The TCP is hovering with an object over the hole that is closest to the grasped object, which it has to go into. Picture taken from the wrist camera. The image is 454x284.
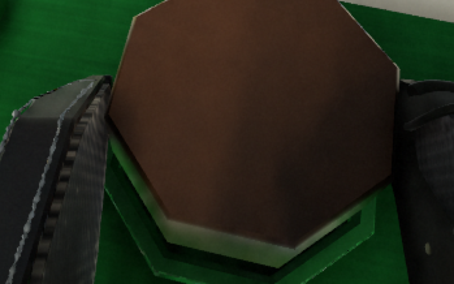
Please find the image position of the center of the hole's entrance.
[241, 144]
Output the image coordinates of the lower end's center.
[244, 130]
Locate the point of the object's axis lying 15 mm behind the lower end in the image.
[253, 97]
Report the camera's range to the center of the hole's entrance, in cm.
12.7 cm
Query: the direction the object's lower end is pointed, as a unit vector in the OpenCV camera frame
[0.00, 0.50, 0.87]
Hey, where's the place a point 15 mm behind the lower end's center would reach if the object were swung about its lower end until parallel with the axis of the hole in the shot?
[253, 95]
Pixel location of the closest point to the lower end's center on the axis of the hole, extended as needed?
[248, 120]
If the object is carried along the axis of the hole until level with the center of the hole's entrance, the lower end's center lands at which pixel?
[237, 154]
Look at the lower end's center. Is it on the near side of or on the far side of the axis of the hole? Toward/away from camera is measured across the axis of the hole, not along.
near side
